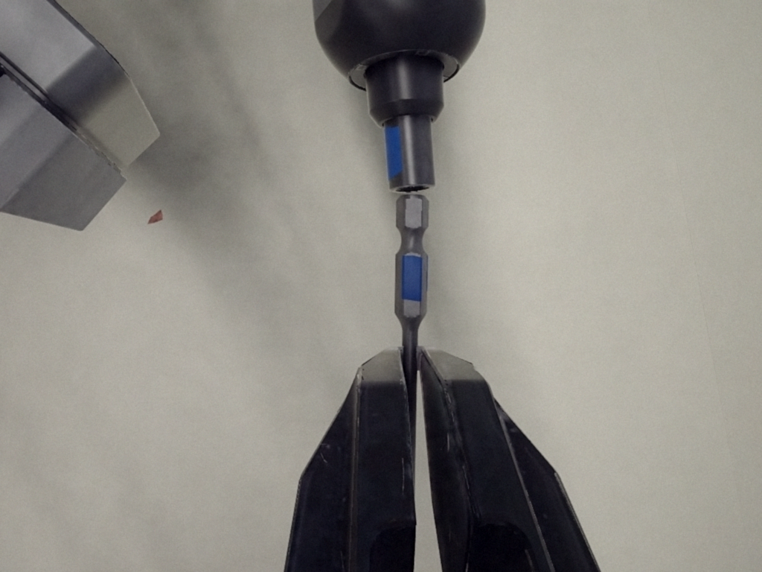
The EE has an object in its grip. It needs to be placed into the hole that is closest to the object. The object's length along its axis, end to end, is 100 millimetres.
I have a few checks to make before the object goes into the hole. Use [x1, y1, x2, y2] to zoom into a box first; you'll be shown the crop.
[340, 140, 510, 310]
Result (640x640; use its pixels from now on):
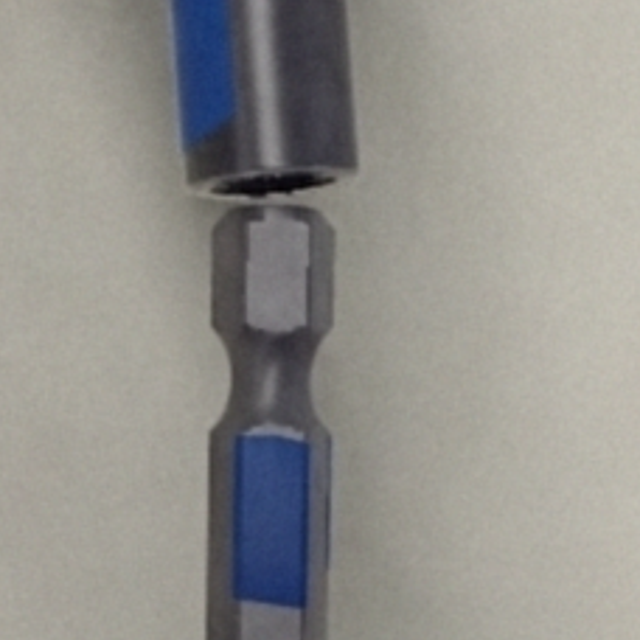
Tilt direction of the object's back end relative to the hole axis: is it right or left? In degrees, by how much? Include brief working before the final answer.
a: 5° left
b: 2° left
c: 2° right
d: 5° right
Leading end at [273, 209]
20 mm back along its center line: [267, 558]
If it were straight, that would be at [299, 558]
The difference has a component of 32.2 px left
At about 17.35 px/mm, that's 32.2 / 17.35 = 1.9 mm
Its back end leans asin(1.9 / 20) = 5° that way, so its leading end points right
=> a
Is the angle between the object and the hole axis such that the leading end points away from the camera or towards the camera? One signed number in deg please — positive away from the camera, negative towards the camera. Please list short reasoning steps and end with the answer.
If it were straight, the object would be seen about 83° from end-on
It's seen about 84° from end-on
Its back end leans 84 - 83 = 1° away from the camera, so its leading end points towards the camera
=> -1
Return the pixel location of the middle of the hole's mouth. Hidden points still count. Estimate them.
[272, 185]
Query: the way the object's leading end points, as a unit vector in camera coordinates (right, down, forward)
[0.01, -1.00, -0.07]
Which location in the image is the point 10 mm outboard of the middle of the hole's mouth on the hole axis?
[285, 358]
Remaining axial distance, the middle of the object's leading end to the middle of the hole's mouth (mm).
1.5 mm
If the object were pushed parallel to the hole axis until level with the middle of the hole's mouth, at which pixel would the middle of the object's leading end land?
[271, 181]
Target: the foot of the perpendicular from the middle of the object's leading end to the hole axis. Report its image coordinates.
[274, 212]
